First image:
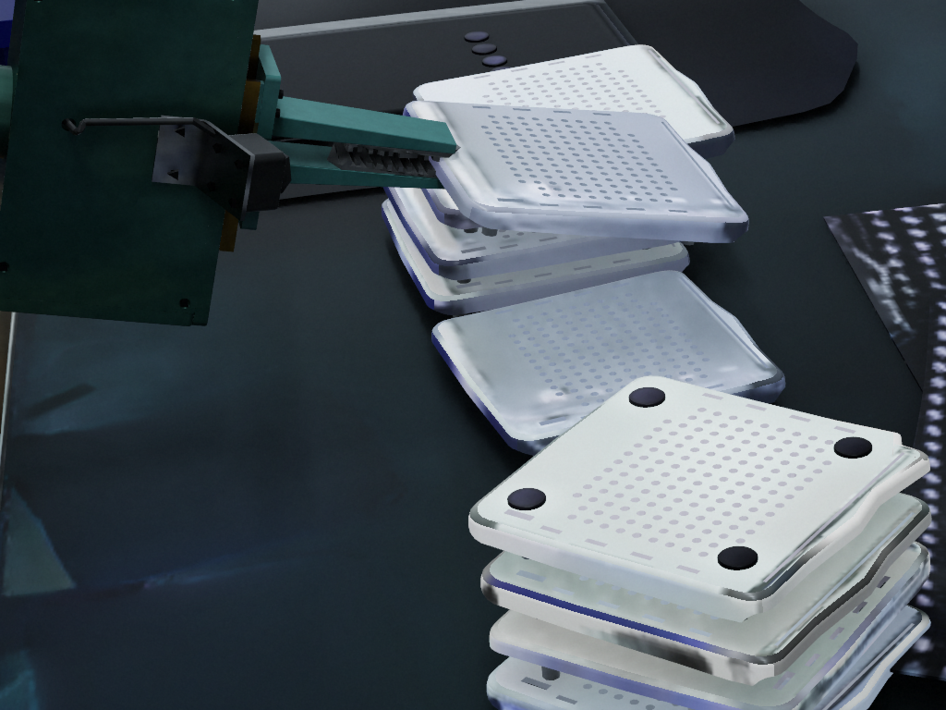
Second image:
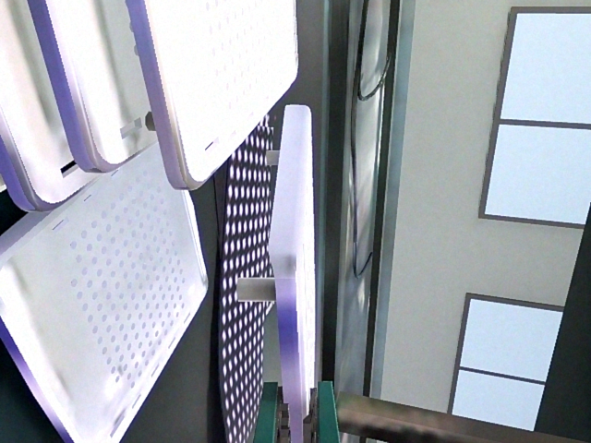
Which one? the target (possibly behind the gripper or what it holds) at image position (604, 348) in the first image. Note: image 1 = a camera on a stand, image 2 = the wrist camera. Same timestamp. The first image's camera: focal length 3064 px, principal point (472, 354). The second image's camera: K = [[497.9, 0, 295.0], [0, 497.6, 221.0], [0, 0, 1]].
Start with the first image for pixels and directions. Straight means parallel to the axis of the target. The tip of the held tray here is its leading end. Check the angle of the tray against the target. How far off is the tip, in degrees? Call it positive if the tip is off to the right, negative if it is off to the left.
-14°
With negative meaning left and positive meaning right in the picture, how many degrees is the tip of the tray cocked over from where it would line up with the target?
-14°
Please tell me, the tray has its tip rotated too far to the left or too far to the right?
Too far to the left.
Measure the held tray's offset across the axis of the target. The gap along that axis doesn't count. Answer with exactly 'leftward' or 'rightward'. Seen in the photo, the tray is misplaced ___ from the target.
leftward
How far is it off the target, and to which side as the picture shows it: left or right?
13.5 mm to the left
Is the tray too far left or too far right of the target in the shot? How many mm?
Left, 13.5 mm
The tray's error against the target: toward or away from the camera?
Away
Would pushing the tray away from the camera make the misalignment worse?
Yes
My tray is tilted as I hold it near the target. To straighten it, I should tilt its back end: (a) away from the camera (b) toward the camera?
b
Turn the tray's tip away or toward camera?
away
